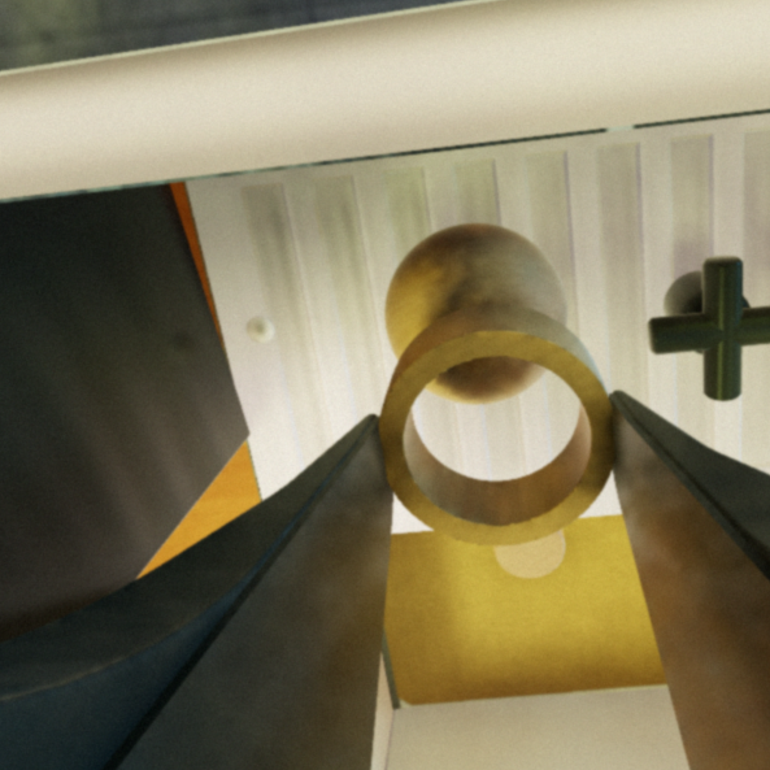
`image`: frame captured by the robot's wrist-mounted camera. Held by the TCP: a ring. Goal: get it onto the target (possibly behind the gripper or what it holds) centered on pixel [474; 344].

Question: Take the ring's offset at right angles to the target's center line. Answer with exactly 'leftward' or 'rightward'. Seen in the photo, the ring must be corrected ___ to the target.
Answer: leftward
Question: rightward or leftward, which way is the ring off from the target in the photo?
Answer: rightward
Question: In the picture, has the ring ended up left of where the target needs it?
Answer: No
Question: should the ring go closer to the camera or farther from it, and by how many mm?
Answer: closer to the camera, 9.2 mm
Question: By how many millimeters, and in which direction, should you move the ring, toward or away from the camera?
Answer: 9.2 mm toward the camera
